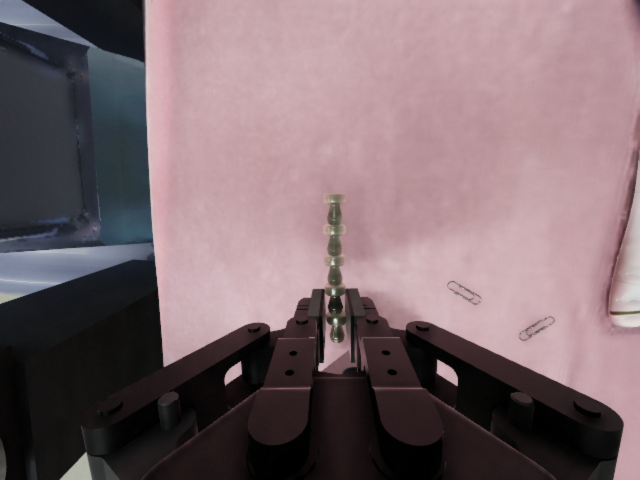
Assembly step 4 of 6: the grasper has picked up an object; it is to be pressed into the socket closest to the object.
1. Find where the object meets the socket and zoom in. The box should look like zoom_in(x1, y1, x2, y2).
zoom_in(280, 250, 430, 400)
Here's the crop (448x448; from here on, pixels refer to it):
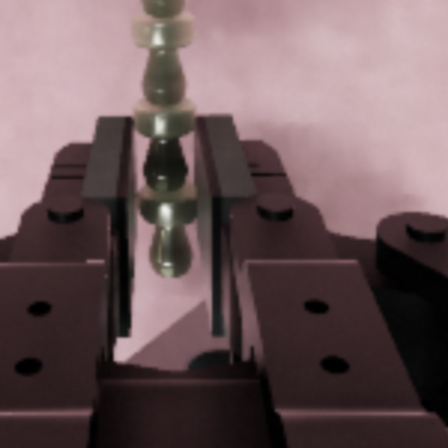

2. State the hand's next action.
Move the object 9.1 mm to the right and 2.0 mm further from the camera. Then guide it straight in.
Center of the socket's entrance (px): (222, 371)
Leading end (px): (170, 270)
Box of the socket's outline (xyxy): [187, 350, 257, 393]
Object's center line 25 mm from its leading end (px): (168, 142)
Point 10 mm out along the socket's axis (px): (221, 322)
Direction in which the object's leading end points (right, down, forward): [0.03, 0.99, 0.16]
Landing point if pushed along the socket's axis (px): (174, 377)
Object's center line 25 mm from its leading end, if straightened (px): (166, 142)
